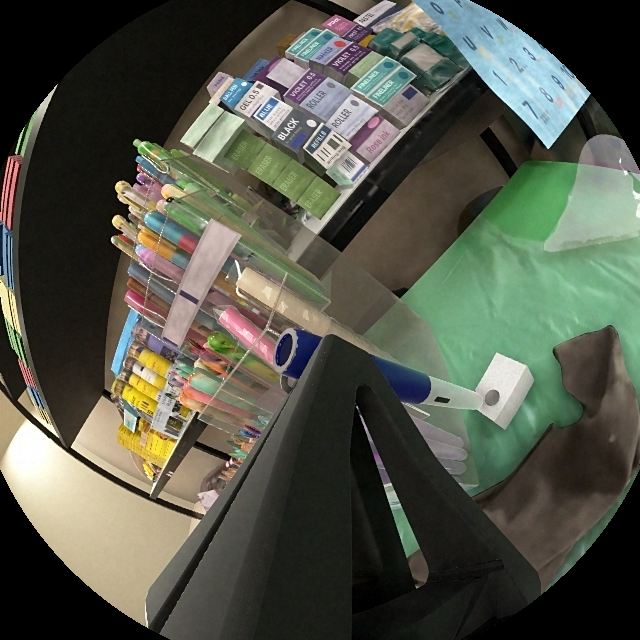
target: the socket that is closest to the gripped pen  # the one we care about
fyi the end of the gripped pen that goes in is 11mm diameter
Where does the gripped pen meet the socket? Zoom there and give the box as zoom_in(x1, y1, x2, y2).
zoom_in(420, 360, 520, 460)
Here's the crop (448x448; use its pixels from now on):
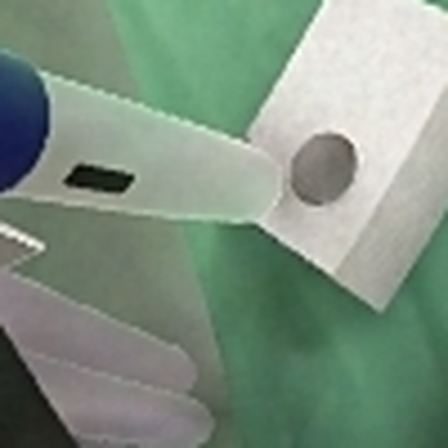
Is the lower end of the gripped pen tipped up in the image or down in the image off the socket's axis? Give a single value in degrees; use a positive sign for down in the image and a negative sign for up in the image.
-14
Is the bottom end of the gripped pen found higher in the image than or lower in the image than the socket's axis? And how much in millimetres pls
5 mm lower
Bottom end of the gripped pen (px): [256, 187]
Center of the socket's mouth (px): [323, 168]
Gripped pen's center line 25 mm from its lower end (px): [200, 174]
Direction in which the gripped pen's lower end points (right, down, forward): [0.79, 0.33, 0.51]
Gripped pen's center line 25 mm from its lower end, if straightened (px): [186, 133]
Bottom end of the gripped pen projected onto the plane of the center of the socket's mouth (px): [298, 219]
